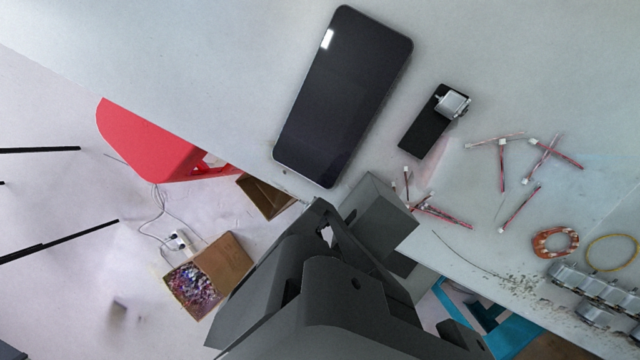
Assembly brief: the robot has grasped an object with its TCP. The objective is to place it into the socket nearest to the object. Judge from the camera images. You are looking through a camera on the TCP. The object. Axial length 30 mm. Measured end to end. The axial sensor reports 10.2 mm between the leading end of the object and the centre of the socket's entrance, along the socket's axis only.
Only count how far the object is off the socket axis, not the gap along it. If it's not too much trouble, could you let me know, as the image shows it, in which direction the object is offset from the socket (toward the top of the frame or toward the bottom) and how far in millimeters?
Toward the bottom of the frame, 9.3 mm

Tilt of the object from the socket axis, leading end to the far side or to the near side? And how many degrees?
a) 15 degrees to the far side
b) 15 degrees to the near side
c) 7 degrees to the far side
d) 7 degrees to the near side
c
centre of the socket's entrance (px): (348, 220)
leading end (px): (330, 222)
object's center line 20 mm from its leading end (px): (310, 208)
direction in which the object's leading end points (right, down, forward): [0.79, 0.60, 0.12]
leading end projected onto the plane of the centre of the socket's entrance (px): (341, 230)
